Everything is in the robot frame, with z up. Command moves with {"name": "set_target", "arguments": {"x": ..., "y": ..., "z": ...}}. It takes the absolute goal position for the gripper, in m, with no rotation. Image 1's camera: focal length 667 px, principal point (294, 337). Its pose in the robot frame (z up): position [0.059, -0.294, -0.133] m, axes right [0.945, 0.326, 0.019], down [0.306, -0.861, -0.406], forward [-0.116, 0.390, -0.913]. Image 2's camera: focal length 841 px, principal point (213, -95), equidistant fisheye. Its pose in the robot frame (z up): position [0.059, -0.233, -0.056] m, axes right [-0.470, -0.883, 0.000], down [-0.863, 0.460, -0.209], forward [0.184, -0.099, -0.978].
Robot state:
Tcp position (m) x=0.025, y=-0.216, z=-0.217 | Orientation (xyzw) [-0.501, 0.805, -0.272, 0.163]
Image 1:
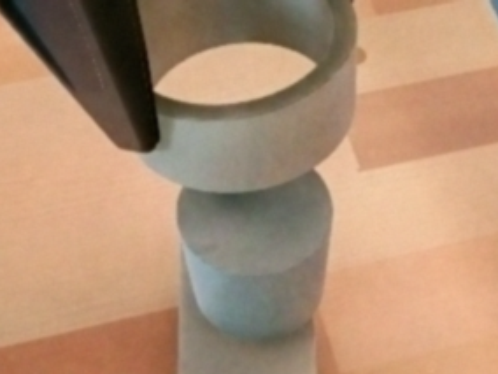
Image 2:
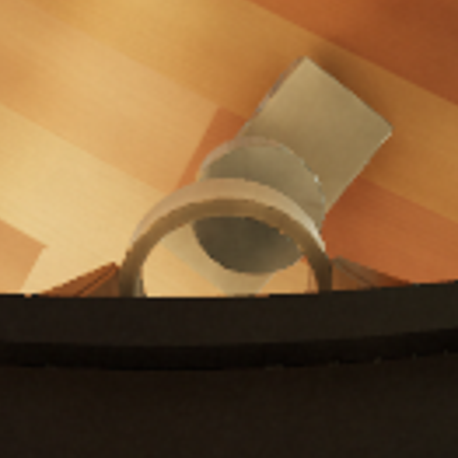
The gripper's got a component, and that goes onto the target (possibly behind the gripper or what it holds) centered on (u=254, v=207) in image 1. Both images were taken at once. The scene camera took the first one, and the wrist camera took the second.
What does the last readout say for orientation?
[-0.501, 0.805, -0.272, 0.163]
